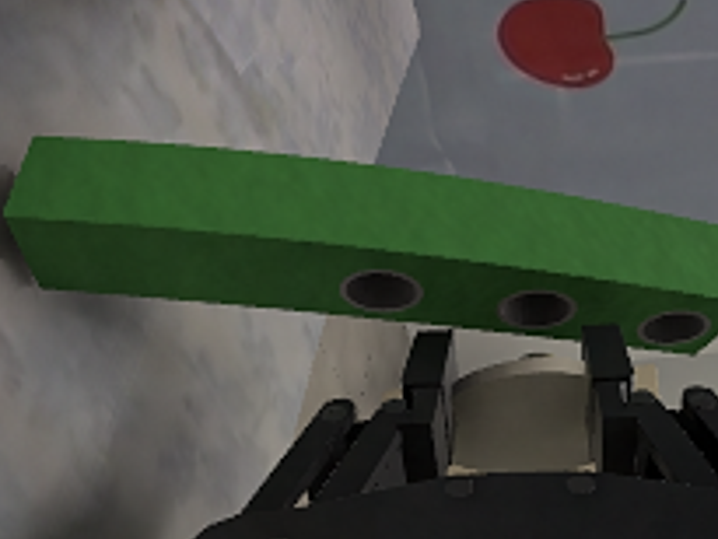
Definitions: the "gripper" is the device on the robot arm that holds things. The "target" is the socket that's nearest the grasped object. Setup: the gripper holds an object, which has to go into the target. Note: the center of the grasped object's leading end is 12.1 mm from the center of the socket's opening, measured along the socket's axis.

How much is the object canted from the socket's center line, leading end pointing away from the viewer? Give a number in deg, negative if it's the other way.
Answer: 5.9

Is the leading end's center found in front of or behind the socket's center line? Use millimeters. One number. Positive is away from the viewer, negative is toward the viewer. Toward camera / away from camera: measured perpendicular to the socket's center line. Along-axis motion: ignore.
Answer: 0
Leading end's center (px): (537, 360)
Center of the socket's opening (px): (536, 310)
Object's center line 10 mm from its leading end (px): (539, 402)
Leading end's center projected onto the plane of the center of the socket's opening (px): (535, 310)
